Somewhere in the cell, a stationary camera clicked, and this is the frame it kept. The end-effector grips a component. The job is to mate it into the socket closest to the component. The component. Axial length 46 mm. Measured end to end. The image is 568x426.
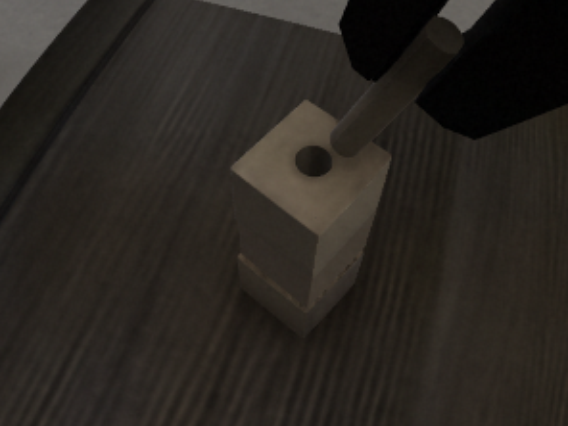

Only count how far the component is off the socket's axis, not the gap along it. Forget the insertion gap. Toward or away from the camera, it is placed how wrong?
Too far away from the camera
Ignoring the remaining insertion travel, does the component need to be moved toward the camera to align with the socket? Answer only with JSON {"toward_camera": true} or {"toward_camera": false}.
{"toward_camera": true}
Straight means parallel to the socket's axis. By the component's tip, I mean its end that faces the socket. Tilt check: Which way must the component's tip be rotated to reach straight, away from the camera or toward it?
The tip must be rotated 7° toward the camera.
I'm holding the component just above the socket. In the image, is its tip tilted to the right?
No
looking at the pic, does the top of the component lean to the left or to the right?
right
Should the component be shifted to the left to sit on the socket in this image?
Yes
